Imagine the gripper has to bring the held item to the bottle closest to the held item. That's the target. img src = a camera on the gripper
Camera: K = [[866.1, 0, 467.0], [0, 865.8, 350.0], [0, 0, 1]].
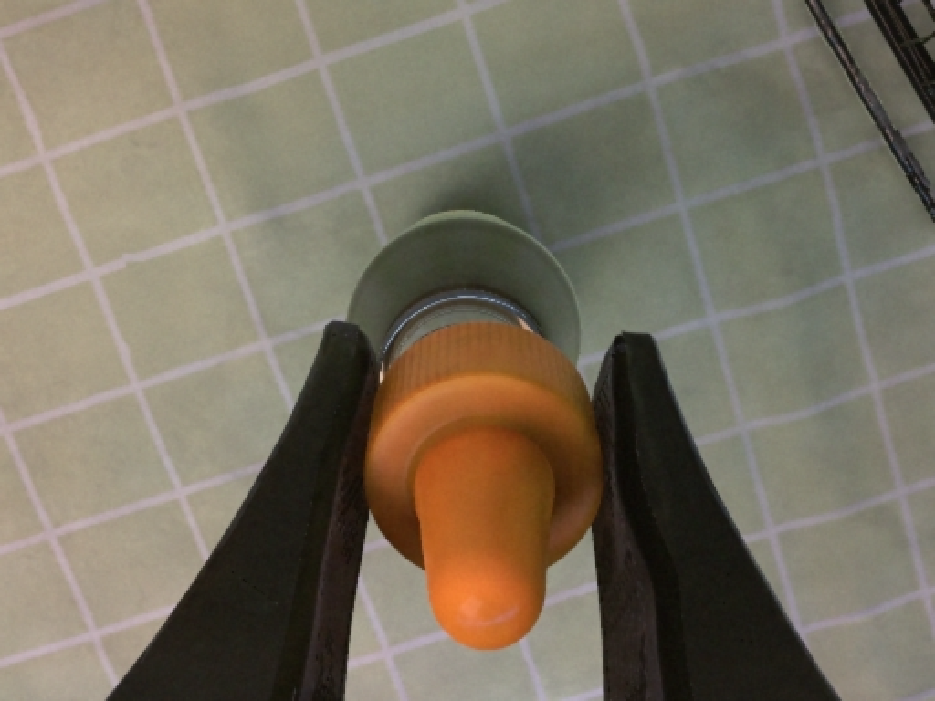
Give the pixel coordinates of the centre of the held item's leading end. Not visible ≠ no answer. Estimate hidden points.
[482, 423]
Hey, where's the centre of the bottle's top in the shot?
[465, 383]
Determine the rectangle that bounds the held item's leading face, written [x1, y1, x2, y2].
[372, 319, 592, 519]
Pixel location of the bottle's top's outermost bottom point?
[465, 455]
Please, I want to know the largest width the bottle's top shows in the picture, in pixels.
149 px
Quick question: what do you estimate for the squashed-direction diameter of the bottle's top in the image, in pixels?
143 px
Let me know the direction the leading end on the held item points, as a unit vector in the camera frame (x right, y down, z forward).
[0.00, -0.34, 0.94]
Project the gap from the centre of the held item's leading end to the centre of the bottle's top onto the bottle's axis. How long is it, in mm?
Hard to tell from nearly end-on: about 26 to 42 mm. A side view would settle it.
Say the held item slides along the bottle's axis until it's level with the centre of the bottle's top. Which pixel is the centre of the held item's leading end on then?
[477, 382]
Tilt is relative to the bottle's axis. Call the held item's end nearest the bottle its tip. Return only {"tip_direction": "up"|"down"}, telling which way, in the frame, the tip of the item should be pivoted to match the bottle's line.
{"tip_direction": "down"}
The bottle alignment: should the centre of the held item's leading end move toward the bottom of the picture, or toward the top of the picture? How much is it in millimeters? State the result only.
down, 0.1 mm
